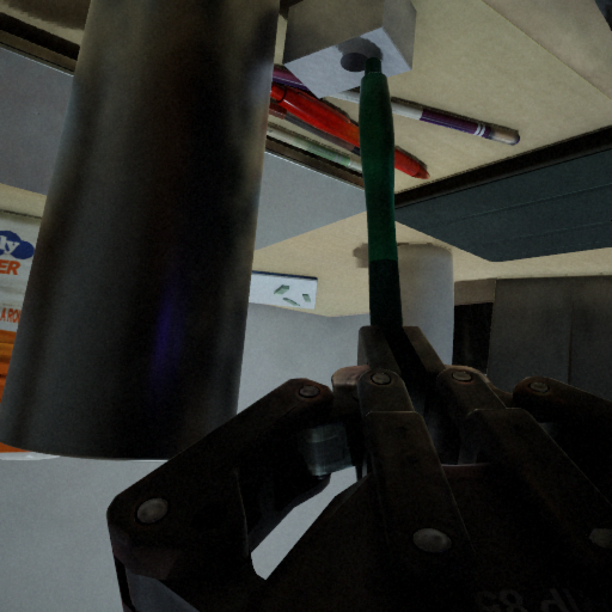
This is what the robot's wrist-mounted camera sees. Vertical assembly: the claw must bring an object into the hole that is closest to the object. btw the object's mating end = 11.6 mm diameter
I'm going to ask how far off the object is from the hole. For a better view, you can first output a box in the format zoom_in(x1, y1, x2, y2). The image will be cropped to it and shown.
zoom_in(300, 0, 450, 150)
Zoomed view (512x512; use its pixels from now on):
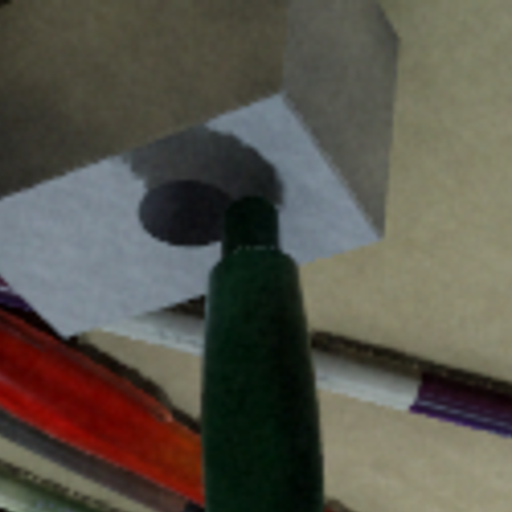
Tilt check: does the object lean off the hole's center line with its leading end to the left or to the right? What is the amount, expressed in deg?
7 degrees left
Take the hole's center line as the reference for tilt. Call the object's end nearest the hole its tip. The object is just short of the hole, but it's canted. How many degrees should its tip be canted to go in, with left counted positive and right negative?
-7°
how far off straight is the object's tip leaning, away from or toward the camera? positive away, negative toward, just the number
+5°
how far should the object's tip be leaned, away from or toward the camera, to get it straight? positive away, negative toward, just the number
-5°
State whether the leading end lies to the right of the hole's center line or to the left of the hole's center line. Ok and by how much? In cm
0.74 cm right
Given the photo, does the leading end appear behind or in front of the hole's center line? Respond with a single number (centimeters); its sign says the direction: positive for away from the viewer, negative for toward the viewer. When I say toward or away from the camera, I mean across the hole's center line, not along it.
-0.31
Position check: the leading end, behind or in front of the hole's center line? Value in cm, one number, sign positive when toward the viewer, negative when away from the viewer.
0.31
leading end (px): (249, 211)
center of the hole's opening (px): (188, 215)
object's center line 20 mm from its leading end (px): (256, 355)
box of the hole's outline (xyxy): [137, 180, 238, 247]
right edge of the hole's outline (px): (239, 218)
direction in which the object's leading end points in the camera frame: [-0.01, -0.97, 0.24]
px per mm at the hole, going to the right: 8.1
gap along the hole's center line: 0.13 cm
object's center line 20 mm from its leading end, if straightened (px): (235, 363)
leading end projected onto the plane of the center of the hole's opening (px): (250, 201)
